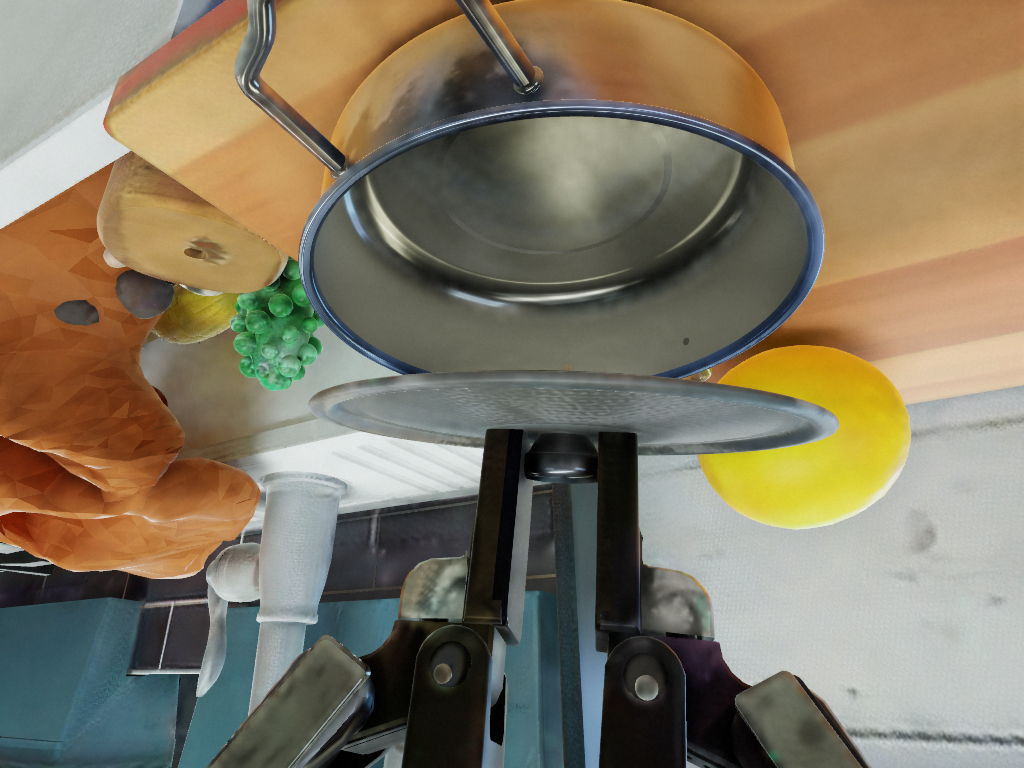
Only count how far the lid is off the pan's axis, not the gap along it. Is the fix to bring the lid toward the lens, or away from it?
Toward the lens, 10.4 mm.
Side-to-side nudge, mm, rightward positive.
-1.1 mm
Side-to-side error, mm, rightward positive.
1.1 mm
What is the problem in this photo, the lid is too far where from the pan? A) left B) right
B
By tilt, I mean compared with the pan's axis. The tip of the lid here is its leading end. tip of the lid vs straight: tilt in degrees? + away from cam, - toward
-13°
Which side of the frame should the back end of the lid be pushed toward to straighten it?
Right
